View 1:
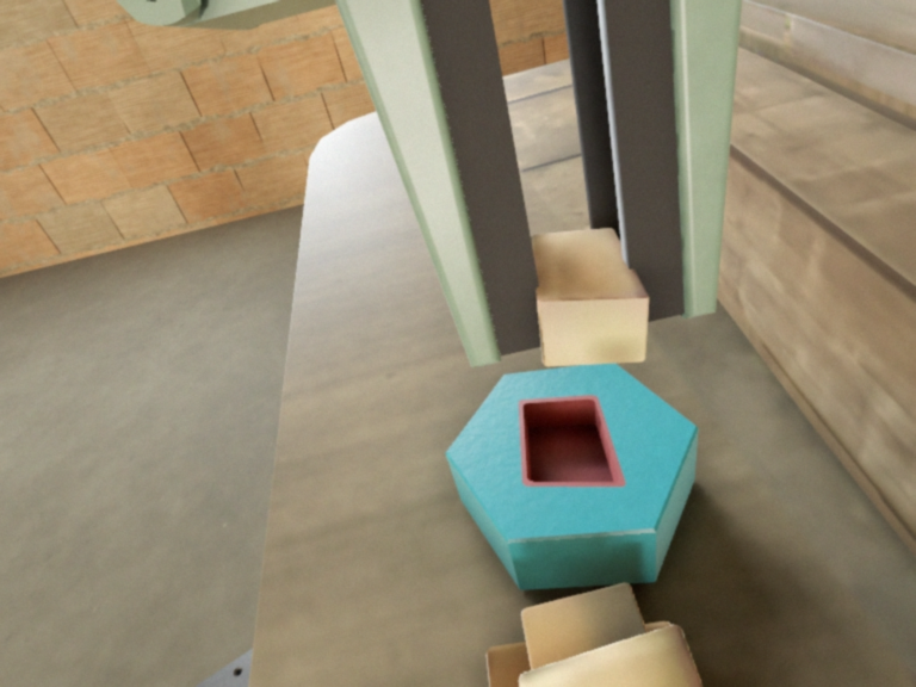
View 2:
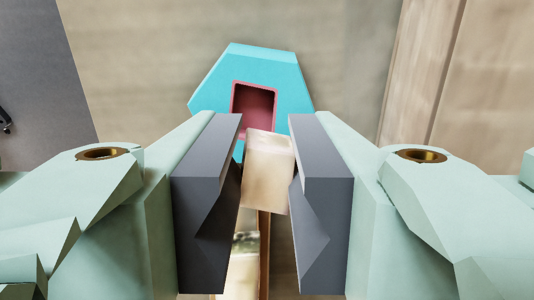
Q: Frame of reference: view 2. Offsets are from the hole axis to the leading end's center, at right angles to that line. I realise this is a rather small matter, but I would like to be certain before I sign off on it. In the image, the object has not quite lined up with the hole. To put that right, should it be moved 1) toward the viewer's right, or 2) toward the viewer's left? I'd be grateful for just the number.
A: 2

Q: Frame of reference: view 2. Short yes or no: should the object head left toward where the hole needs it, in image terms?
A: Yes

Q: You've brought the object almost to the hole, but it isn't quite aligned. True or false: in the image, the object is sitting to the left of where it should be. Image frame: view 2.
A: False

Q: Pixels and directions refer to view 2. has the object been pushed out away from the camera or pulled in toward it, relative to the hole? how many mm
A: pushed out away from the camera, 3 mm
